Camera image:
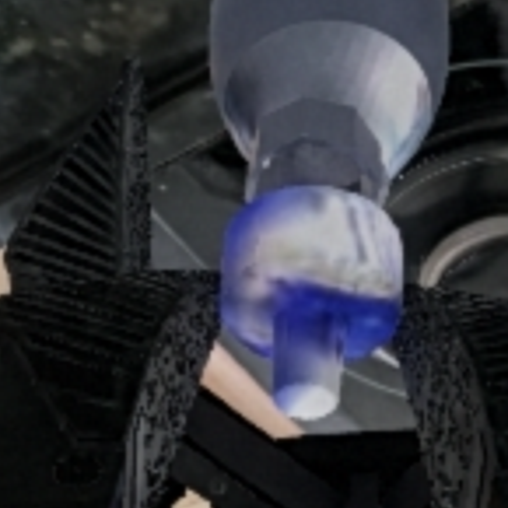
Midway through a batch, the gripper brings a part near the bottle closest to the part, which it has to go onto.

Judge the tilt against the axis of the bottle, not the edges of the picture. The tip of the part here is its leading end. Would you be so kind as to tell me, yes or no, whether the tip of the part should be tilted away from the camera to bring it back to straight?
Yes
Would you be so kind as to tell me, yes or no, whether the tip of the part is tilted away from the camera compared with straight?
No
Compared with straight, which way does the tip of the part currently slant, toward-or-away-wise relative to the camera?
Toward the camera
